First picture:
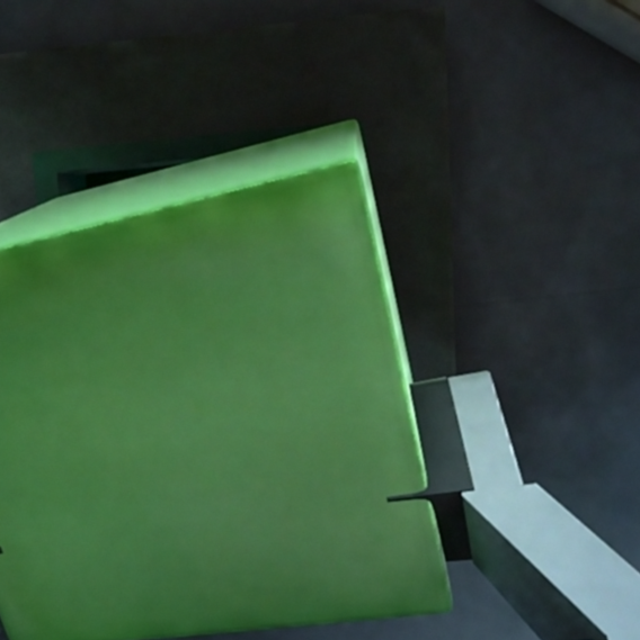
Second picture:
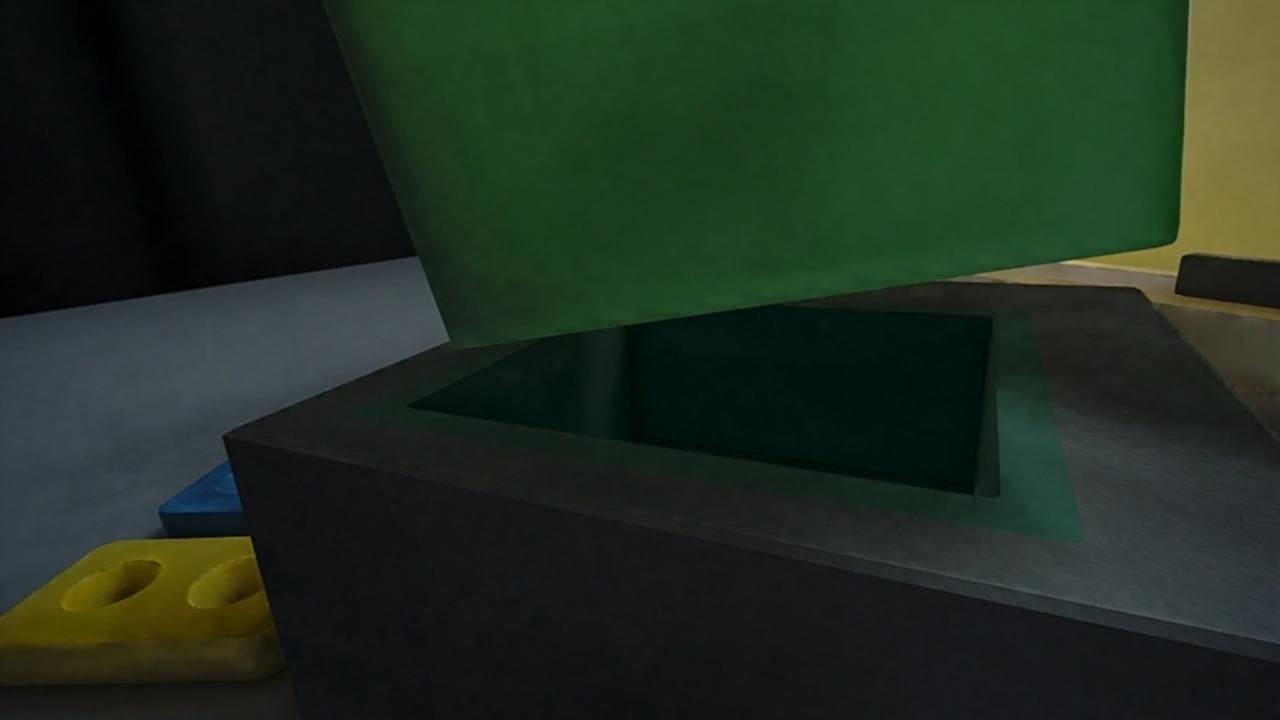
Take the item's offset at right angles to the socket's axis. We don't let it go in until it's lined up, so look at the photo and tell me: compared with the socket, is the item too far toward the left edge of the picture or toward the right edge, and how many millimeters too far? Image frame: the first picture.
Toward the right edge, 5.8 mm
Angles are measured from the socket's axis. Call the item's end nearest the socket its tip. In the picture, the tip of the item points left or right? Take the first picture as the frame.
right
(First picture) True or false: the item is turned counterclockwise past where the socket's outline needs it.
True
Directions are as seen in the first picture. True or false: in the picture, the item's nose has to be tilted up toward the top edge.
False
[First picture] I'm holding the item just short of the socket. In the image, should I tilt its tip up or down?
Down
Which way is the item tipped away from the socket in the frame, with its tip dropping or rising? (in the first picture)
rising
